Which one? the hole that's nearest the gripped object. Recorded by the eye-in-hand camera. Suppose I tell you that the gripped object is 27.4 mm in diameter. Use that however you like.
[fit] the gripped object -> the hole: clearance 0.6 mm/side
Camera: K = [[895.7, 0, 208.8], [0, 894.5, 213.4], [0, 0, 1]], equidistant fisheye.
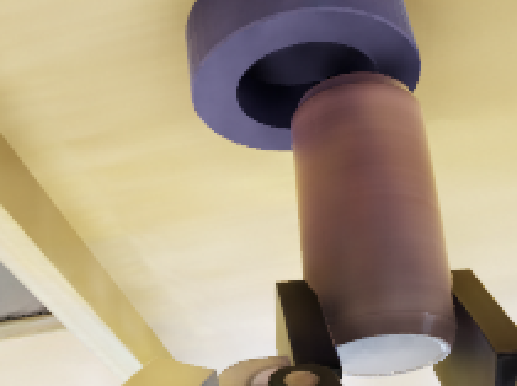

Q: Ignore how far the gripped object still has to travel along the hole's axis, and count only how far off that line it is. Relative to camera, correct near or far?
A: Near
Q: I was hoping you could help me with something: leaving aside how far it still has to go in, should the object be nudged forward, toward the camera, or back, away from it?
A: forward
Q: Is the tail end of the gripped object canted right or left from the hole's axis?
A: left
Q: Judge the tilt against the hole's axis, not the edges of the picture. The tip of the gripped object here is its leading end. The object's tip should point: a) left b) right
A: a
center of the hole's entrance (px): (307, 88)
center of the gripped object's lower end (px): (355, 106)
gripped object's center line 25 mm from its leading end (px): (369, 213)
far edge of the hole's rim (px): (316, 127)
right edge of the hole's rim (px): (377, 74)
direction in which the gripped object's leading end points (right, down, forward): [-0.02, -0.88, 0.48]
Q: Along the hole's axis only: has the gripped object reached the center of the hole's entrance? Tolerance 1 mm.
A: yes
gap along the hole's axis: 0.10 cm
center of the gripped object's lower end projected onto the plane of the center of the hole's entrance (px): (354, 103)
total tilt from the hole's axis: 4 deg
